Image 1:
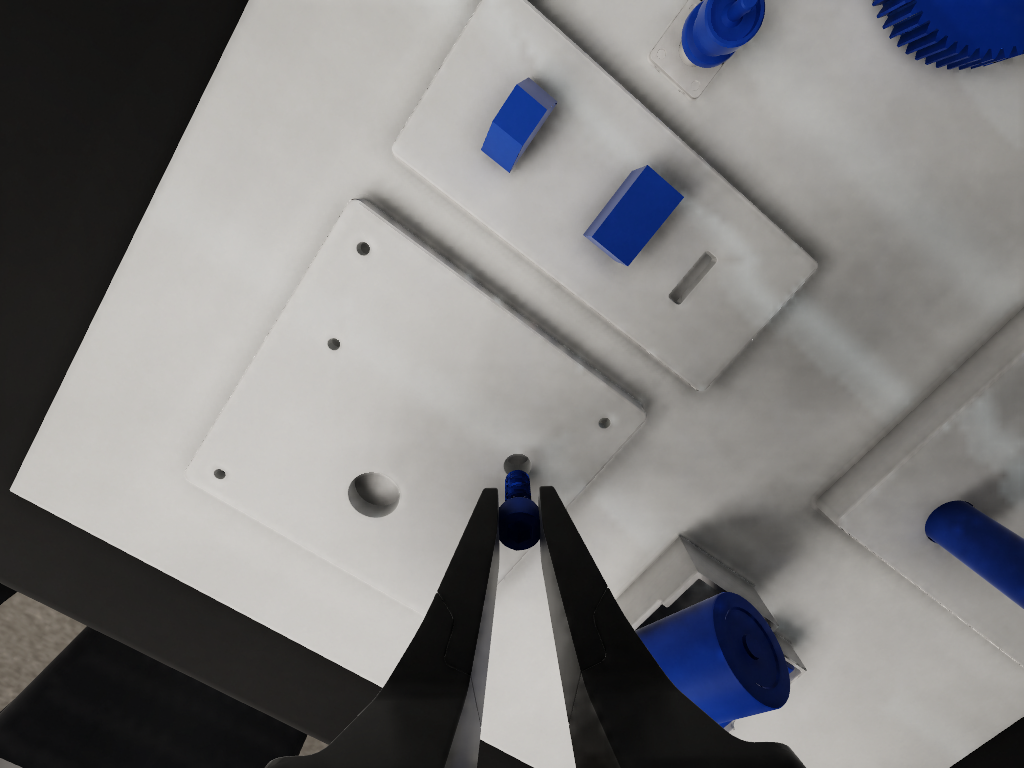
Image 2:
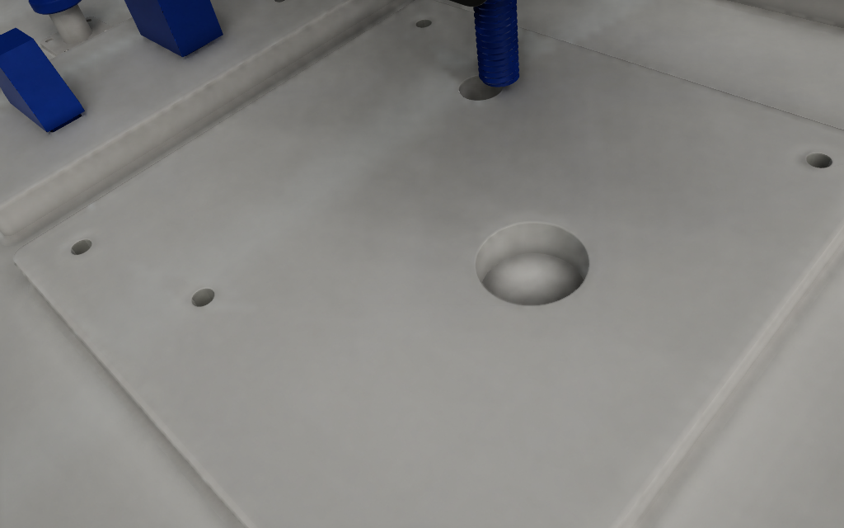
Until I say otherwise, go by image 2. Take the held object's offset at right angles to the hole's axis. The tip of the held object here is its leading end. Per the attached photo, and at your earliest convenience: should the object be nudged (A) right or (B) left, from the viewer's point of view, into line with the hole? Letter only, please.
B
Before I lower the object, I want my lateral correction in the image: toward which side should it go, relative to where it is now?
The left.
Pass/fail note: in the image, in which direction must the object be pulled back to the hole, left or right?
Left
